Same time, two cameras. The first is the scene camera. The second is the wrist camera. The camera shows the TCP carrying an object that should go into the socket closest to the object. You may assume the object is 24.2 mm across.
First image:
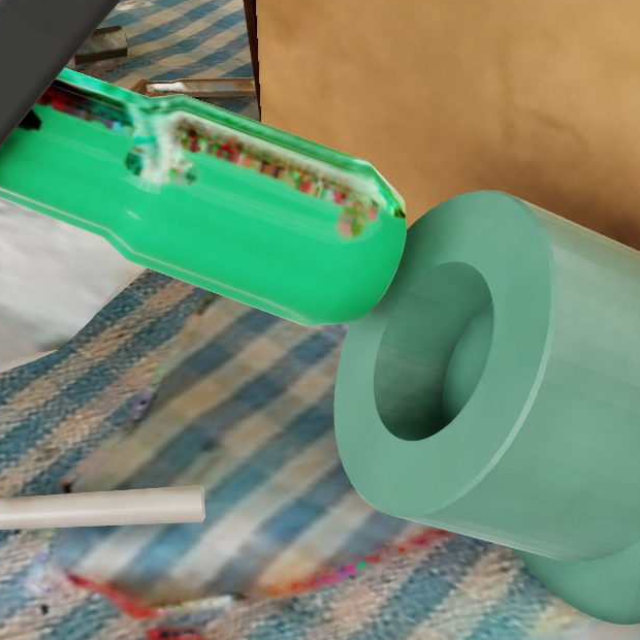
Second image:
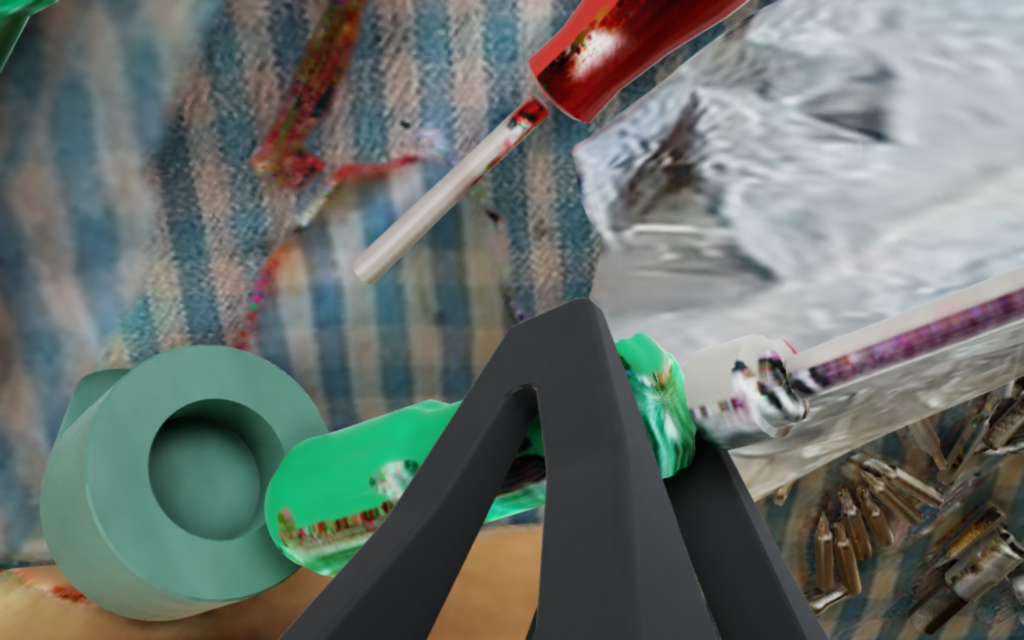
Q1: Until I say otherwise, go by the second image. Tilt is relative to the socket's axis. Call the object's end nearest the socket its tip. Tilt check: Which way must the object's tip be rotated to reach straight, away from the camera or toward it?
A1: The tip must be rotated 12° away from the camera.
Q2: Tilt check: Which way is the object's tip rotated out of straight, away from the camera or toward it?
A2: The tip is rotated 12° toward the camera.
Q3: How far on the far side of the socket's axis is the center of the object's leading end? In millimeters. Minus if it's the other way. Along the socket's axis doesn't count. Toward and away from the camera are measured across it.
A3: 9
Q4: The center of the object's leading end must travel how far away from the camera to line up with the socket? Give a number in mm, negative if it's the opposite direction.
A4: -9
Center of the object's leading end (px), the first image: [383, 260]
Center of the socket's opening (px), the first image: [429, 350]
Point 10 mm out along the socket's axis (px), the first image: [369, 329]
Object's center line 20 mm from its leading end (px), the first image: [252, 214]
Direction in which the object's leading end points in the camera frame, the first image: [0.93, 0.28, 0.24]
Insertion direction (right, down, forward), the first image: [0.86, 0.24, 0.44]
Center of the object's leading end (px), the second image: [305, 514]
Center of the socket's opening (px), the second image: [220, 468]
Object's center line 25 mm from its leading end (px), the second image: [399, 483]
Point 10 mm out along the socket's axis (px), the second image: [242, 455]
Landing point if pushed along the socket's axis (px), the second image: [296, 518]
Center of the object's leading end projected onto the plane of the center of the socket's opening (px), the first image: [404, 268]
